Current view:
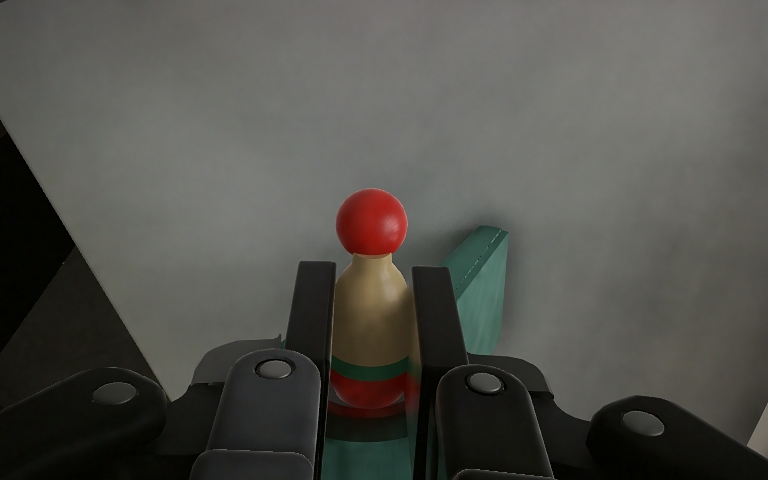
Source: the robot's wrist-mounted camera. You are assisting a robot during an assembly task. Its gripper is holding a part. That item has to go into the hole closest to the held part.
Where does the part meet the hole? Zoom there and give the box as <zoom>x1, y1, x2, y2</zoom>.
<zoom>190, 100, 570, 480</zoom>
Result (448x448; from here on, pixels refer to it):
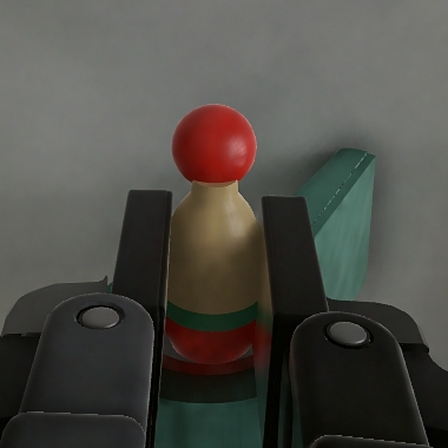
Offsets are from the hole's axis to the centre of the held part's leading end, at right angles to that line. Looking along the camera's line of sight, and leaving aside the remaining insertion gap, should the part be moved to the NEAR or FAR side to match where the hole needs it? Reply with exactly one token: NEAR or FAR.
FAR
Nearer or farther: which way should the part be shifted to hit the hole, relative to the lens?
Farther
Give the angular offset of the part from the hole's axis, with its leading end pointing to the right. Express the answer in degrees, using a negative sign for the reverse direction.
-1
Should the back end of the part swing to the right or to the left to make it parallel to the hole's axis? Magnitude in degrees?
1 degree left
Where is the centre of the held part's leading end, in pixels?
(211, 341)
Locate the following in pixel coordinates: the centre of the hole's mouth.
(209, 319)
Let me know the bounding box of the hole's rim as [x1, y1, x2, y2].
[140, 280, 278, 363]
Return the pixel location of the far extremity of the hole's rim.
(209, 280)
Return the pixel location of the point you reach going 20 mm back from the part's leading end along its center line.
(213, 230)
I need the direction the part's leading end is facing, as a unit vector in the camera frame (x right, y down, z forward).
[-0.03, 0.89, 0.46]
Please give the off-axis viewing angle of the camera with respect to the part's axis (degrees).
52
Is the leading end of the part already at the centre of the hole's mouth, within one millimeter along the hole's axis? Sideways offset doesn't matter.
yes
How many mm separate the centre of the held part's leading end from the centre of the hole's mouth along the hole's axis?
0.3 mm
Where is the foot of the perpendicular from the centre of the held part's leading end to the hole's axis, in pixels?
(209, 317)
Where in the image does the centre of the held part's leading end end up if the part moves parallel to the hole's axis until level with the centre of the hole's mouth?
(211, 343)
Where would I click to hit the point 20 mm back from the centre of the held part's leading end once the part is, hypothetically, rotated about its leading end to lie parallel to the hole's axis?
(210, 230)
